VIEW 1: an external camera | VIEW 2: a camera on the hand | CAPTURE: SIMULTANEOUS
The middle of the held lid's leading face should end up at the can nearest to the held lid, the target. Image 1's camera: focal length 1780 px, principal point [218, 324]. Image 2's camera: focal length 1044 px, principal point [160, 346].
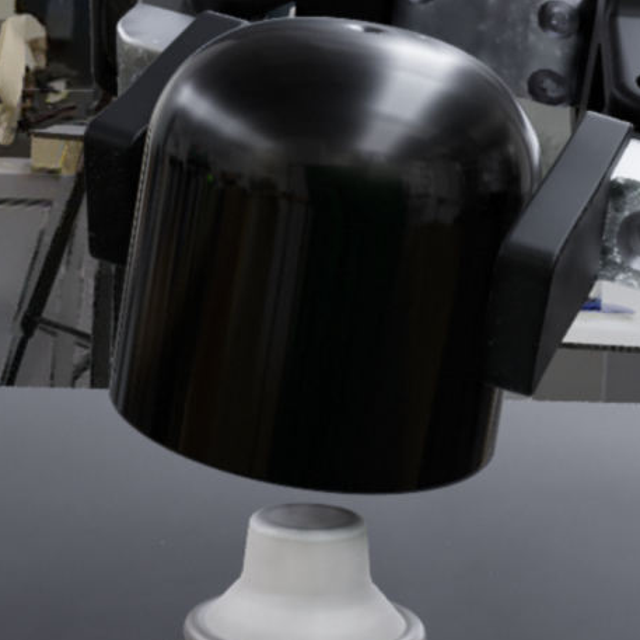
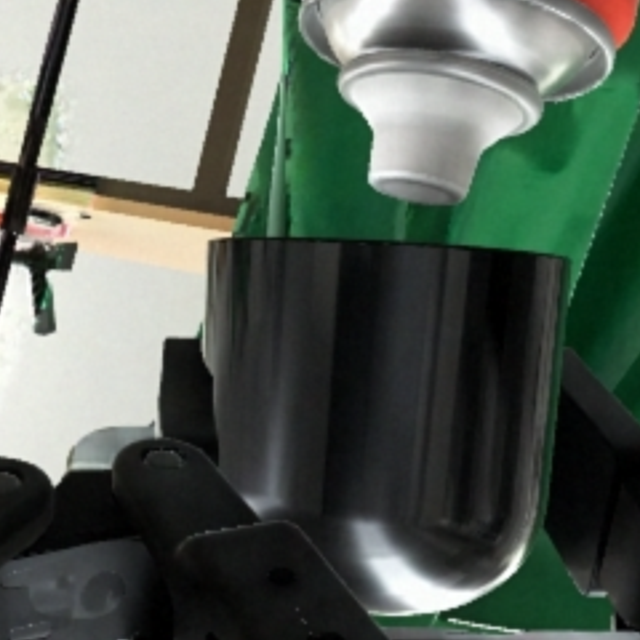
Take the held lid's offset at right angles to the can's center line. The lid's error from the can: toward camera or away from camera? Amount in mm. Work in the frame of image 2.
Toward camera, 9 mm.

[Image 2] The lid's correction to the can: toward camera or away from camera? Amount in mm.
Away from camera, 9 mm.

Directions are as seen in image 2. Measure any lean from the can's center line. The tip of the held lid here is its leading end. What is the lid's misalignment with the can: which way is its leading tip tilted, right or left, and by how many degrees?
Left, 9 degrees

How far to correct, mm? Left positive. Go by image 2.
-3 mm

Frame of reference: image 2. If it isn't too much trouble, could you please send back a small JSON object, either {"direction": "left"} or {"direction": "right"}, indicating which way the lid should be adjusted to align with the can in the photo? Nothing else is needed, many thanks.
{"direction": "right"}

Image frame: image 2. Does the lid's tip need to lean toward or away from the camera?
It needs to lean away from the camera.

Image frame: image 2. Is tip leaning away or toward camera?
toward

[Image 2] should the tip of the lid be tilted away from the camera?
yes
